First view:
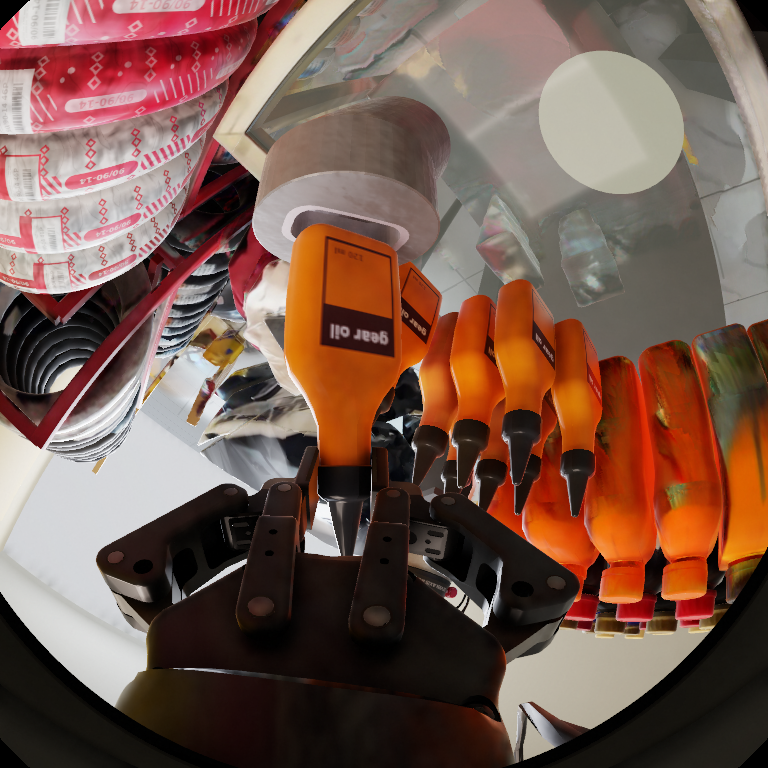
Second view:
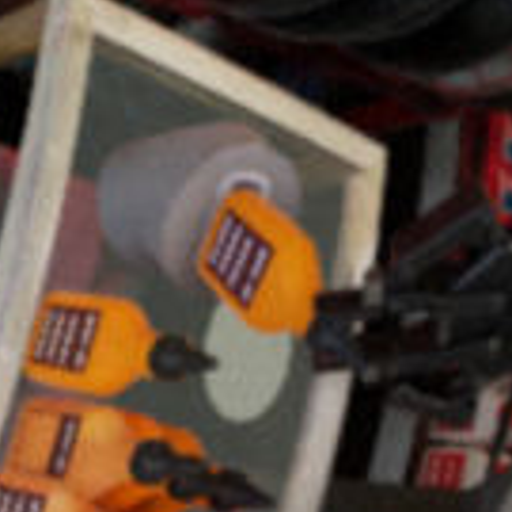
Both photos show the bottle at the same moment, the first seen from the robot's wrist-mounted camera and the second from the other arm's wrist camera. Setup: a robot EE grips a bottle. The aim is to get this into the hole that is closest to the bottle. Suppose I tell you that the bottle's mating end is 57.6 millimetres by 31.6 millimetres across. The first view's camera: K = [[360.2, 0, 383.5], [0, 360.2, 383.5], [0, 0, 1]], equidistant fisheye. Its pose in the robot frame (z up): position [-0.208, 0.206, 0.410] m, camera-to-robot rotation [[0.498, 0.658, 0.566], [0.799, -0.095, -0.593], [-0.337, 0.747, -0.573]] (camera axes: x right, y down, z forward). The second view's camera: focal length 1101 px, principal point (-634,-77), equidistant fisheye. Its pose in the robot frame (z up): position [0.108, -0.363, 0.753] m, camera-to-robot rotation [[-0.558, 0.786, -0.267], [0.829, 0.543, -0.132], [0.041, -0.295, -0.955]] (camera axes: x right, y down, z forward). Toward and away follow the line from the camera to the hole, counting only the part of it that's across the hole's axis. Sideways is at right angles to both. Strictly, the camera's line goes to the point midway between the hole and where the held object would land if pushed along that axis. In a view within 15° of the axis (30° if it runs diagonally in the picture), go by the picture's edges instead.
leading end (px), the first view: (346,245)
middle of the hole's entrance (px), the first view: (345,233)
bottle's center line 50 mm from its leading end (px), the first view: (344,329)
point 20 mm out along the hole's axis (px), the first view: (344,265)
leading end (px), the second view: (227,232)
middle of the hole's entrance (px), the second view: (233,225)
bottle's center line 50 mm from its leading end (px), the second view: (266,270)
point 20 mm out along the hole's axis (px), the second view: (246,240)
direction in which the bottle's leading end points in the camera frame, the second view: [0.20, -0.19, 0.96]
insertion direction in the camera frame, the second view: [0.28, -0.20, 0.94]
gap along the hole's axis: 4.2 mm
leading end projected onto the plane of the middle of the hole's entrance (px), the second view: (224,228)
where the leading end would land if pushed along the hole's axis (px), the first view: (346,239)
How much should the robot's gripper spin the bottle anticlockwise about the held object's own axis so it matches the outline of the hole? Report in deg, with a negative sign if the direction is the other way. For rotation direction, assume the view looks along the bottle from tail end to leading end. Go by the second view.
7
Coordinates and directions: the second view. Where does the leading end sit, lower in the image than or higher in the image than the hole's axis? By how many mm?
lower, 5.4 mm
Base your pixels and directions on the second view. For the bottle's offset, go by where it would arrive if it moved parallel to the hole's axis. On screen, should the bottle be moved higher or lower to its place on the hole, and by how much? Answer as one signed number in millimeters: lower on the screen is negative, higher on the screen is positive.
+5.4 mm
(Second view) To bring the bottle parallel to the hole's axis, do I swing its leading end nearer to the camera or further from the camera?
further
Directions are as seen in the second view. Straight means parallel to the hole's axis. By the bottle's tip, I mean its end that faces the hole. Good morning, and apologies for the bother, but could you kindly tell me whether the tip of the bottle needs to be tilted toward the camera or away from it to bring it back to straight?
Away
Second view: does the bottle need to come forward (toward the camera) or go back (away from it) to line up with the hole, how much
back, 3.4 mm
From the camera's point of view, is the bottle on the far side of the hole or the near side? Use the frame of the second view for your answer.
The near side
